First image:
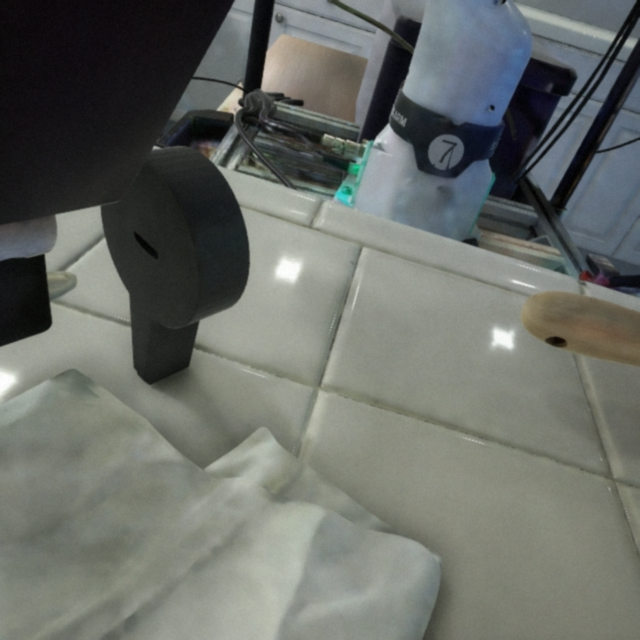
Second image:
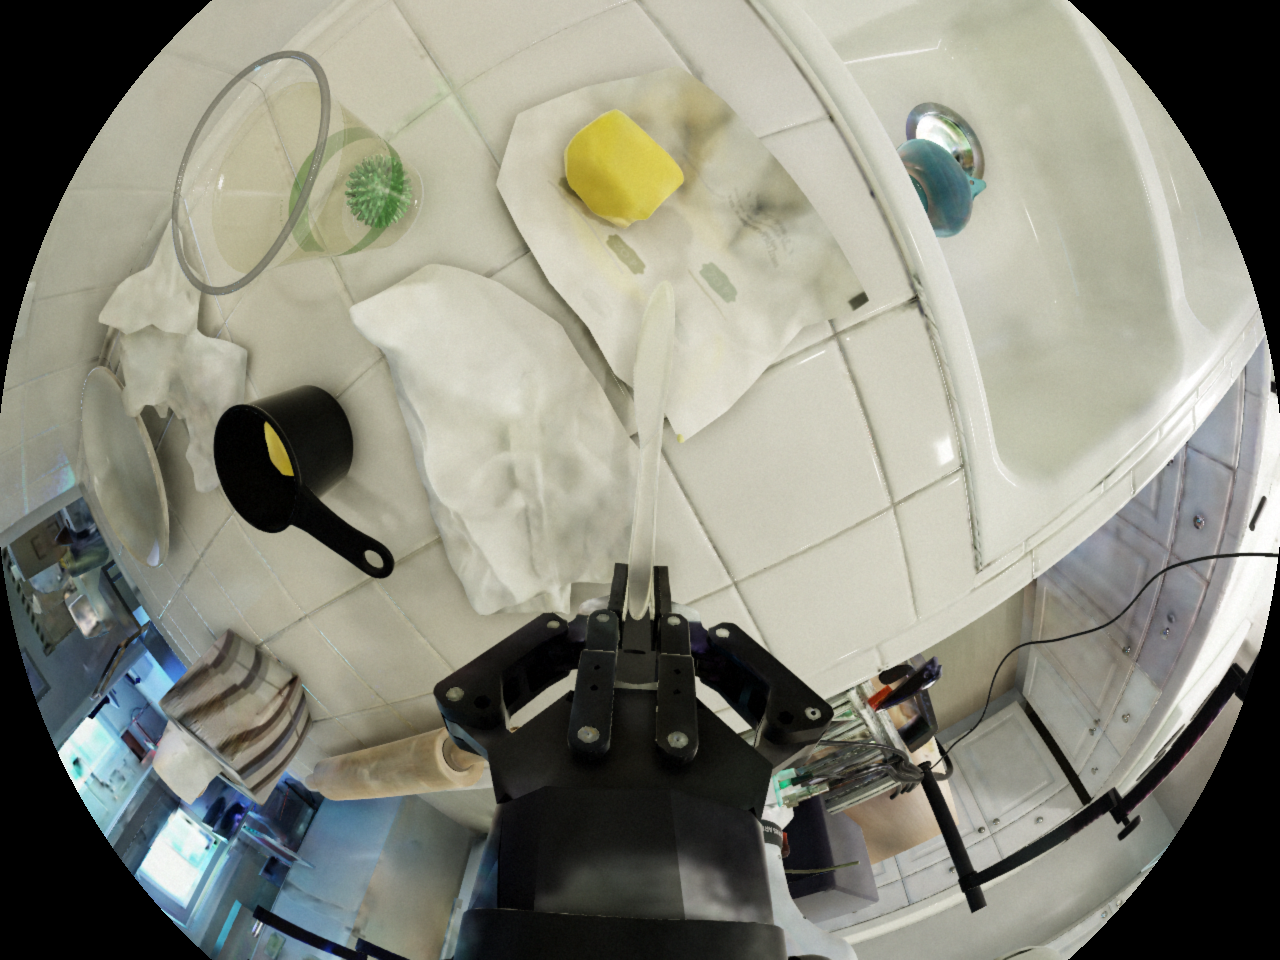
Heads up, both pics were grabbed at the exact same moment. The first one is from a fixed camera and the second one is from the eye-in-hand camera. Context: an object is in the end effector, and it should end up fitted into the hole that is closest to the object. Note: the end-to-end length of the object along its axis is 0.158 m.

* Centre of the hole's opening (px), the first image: (145,245)
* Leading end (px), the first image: (76,278)
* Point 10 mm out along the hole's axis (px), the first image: (110,255)
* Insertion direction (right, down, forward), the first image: [0.67, -0.33, 0.66]
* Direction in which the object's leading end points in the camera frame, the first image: [0.69, -0.35, 0.64]
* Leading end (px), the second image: (636,619)
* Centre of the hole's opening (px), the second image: (634,651)
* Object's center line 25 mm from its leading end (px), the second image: (639,578)
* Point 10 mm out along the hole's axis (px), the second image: (635,637)
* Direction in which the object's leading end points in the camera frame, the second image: [-0.07, 0.93, 0.35]
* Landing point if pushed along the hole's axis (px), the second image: (634,646)
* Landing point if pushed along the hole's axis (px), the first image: (145,258)

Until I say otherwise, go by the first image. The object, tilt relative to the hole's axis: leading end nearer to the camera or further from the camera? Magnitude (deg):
1° nearer

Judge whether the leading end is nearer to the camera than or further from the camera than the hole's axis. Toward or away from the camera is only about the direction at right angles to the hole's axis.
Further

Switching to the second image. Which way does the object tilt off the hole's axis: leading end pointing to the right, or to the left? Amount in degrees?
1° left
